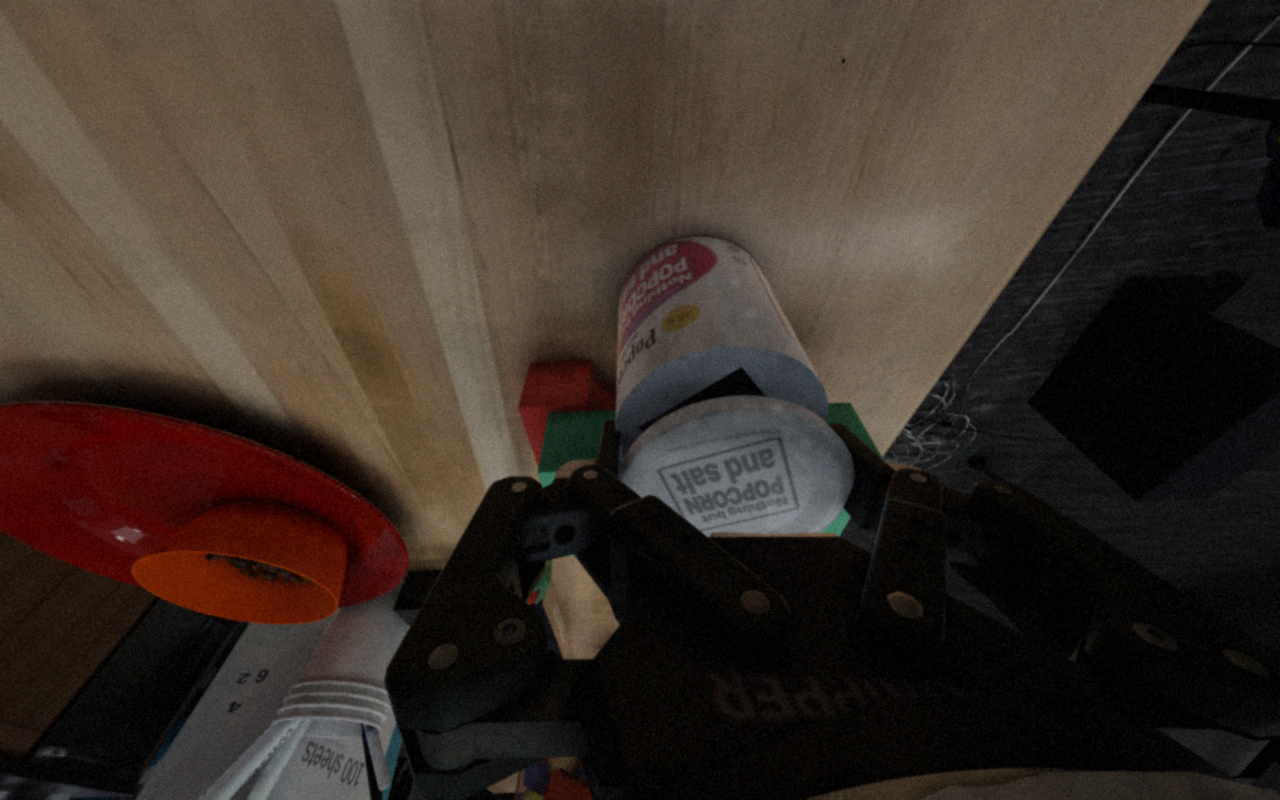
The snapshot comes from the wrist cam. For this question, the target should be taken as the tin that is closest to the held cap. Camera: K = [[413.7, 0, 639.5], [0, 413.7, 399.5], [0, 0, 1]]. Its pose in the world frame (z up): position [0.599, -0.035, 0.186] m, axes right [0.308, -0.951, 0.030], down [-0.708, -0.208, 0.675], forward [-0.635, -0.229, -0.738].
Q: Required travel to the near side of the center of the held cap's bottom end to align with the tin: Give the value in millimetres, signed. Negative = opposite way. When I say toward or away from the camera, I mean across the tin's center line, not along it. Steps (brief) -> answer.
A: Leading end at (729, 483), tin at (720, 432)
Gap along the axis ≈ 12.9 mm
Pushed straight on, it lands at (722, 455)
Its miss has a component of 22.9 px to the far side
Scale that way ≈ 1.78 px/mm
Offset = 22.9 / 1.78 = 12.9 mm
=> 12.9

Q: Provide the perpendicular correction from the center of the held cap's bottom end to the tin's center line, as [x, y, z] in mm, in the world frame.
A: [11.2, 6.4, 0.0]

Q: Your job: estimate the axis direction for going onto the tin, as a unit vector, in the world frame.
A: [0.00, 0.00, -1.00]

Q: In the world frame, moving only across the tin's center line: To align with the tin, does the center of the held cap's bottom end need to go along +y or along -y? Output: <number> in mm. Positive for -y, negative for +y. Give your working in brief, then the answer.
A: Move right ≈ 0.9 mm, along [0.56, -0.83, 0.00]
Move to the far side ≈ -12.9 mm, along [-0.83, -0.56, 0.00]
y: 0.9 × -0.83 + -12.9 × -0.56 = 6.5 mm
=> -6.5

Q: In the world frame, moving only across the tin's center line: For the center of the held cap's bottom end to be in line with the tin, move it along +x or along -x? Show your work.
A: Move right ≈ 0.9 mm, along [0.56, -0.83, 0.00]
Move to the far side ≈ -12.9 mm, along [-0.83, -0.56, 0.00]
x: 0.9 × 0.56 + -12.9 × -0.83 = 11.2 mm
=> +x

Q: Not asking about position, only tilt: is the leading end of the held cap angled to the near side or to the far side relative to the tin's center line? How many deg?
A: 6 degrees to the far side

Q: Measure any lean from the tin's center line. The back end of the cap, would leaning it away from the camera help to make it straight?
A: Yes
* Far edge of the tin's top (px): (733, 491)
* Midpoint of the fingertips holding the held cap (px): (716, 432)
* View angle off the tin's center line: 48 degrees
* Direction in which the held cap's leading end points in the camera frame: [0.00, -0.60, 0.80]
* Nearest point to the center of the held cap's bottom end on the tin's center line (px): (726, 460)
